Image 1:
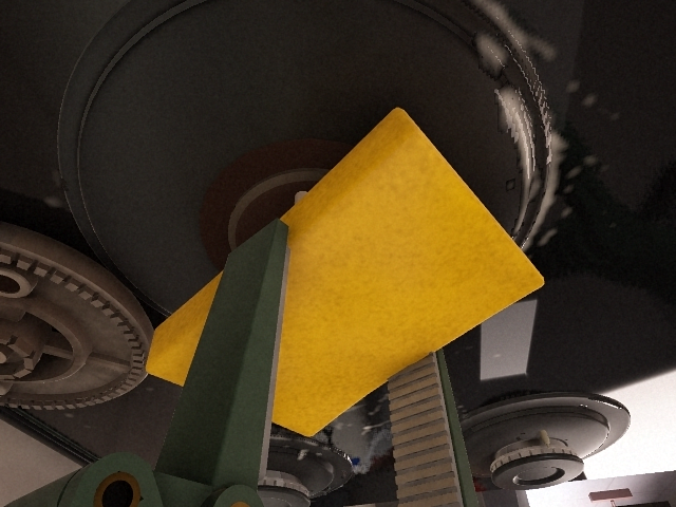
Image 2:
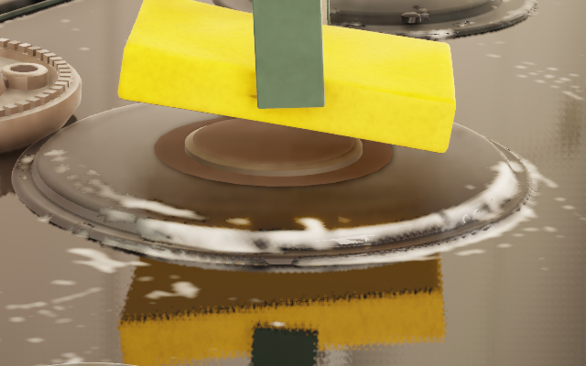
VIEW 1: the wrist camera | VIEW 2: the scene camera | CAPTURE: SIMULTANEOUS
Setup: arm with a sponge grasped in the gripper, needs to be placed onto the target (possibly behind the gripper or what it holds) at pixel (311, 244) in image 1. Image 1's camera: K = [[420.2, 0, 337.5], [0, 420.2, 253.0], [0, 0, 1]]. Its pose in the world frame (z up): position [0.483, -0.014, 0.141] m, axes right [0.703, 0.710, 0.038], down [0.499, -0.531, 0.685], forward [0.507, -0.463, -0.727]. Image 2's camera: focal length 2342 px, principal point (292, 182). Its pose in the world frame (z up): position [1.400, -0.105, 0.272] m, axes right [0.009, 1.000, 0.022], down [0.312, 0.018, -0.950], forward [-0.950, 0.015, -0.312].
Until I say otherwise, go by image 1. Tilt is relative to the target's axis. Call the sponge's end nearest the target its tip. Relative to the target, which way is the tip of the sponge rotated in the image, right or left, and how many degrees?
Left, 6 degrees

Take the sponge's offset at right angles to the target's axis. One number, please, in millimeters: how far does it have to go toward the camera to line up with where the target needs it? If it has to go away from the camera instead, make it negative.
+4.7 mm

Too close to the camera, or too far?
Too far.

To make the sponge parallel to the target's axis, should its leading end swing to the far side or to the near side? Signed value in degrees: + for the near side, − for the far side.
+5

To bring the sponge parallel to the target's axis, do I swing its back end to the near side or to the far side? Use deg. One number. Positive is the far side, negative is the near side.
+5
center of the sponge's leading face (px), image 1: (339, 288)
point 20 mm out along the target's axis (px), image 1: (311, 280)
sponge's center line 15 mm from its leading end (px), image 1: (346, 317)
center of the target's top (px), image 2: (273, 139)
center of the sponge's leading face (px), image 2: (286, 95)
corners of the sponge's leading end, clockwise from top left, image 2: (139, 40), (440, 91), (445, 155), (117, 100)
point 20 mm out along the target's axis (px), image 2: (274, 88)
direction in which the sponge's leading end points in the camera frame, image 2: [-0.16, 0.93, 0.32]
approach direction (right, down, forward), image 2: [-0.02, 0.95, 0.31]
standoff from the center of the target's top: 20.3 mm
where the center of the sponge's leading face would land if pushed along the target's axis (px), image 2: (285, 148)
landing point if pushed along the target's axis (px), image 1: (337, 252)

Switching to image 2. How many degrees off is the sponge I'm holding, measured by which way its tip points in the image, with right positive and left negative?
-8°

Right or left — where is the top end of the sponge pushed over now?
It is pushed over to the right.
